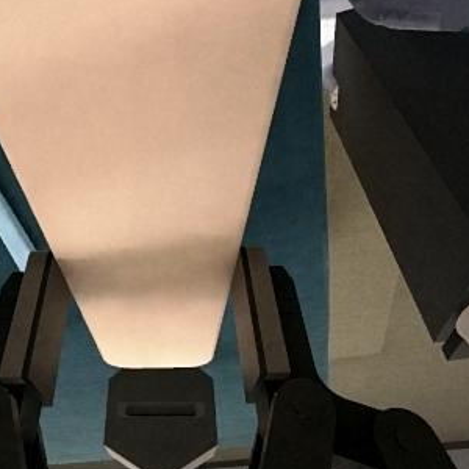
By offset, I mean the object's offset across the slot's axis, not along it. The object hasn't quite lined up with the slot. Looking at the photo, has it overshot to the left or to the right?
It has overshot to the right.
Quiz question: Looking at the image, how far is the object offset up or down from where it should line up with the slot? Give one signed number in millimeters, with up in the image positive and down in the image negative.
-10.7 mm
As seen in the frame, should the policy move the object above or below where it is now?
Above
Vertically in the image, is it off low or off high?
Low
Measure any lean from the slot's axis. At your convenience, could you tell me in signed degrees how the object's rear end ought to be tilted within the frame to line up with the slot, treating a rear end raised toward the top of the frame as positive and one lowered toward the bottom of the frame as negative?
+3.8°
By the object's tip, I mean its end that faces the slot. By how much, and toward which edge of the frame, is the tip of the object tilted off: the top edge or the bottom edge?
3.8° toward the top edge
